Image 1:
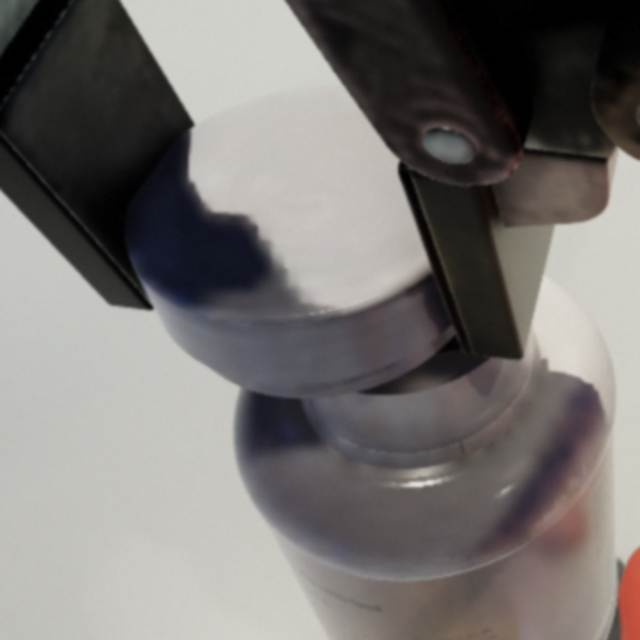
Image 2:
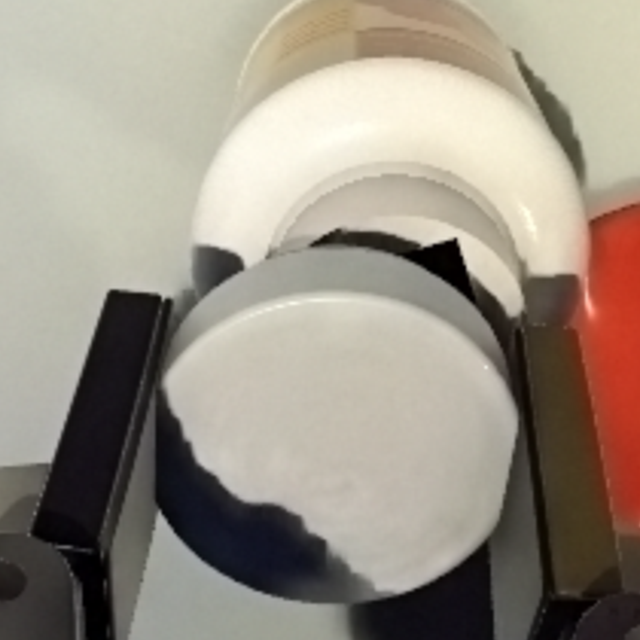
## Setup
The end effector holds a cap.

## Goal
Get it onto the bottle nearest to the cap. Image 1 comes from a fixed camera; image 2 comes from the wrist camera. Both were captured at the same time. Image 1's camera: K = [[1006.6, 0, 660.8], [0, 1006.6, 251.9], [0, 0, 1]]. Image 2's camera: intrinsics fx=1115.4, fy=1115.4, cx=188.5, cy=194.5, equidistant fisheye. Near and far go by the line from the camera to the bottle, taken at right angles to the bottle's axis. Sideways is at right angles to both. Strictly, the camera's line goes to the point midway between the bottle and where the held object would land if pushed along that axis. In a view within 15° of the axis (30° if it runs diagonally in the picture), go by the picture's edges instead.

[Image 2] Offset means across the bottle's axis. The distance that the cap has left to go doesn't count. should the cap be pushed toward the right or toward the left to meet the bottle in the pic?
toward the right
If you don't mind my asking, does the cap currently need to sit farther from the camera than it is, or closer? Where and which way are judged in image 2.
closer
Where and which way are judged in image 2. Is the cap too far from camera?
Yes
